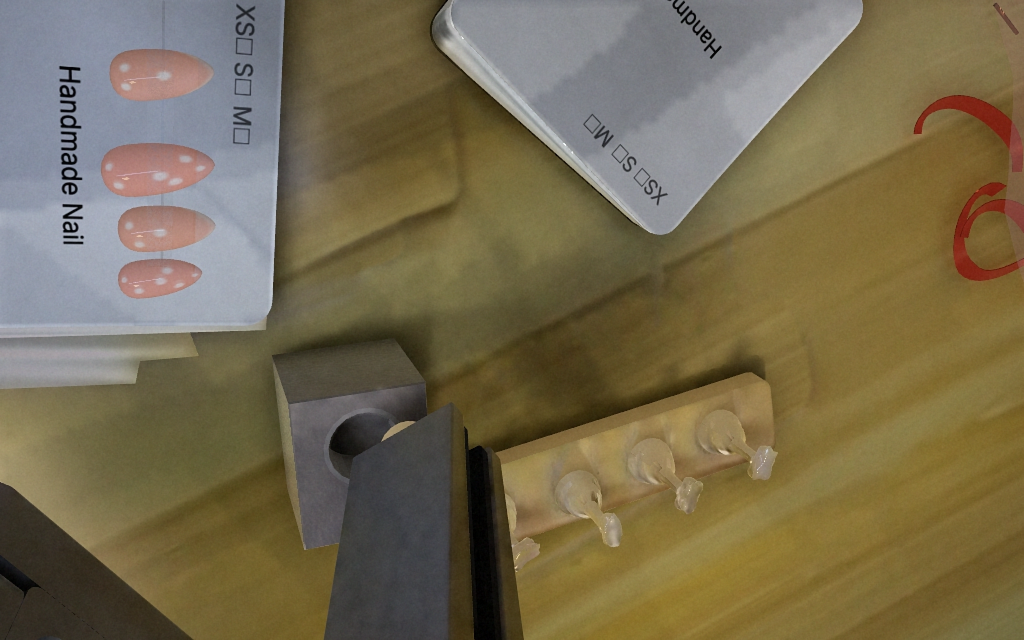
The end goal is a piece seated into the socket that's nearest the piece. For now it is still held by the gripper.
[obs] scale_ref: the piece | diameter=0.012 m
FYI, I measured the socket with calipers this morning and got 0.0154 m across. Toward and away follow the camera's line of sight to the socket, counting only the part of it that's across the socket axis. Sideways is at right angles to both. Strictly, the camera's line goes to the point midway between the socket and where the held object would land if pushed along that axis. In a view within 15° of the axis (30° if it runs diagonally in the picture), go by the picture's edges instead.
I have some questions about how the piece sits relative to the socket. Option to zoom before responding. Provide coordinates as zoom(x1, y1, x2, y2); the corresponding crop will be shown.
zoom(310, 370, 540, 600)
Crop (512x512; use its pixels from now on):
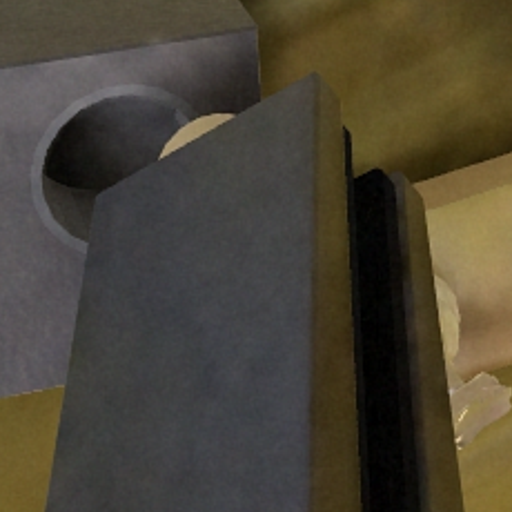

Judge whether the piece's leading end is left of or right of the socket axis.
right

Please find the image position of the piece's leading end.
(213, 177)

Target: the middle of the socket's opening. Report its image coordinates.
(124, 172)

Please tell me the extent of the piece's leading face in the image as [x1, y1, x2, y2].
[151, 113, 274, 241]

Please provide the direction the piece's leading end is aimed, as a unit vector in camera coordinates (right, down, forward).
[-0.50, -0.18, 0.85]

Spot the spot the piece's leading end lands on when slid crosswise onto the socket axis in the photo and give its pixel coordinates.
(144, 214)

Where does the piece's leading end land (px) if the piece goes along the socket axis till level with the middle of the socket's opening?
(190, 136)
